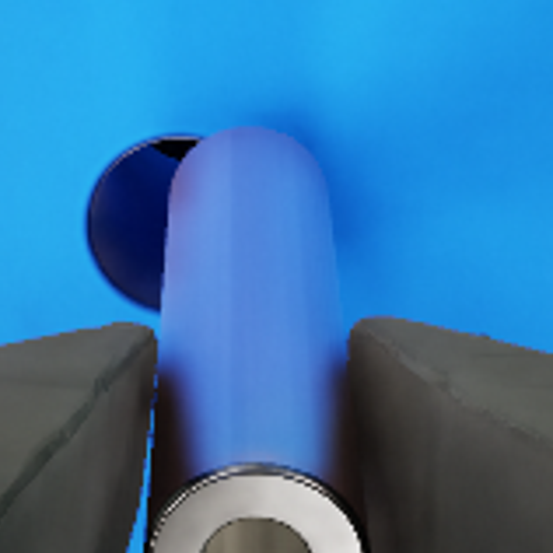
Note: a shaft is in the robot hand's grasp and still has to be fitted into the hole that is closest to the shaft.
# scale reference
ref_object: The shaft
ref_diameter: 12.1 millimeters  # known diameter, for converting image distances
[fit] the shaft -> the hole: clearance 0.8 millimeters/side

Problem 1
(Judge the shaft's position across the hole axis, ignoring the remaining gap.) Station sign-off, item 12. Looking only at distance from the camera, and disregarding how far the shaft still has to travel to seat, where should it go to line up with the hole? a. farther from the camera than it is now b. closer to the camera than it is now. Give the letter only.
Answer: a

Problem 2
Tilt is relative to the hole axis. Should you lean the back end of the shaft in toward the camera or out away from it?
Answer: toward

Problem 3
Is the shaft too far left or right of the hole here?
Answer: right

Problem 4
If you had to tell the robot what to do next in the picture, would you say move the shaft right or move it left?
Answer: I'd say move it left.
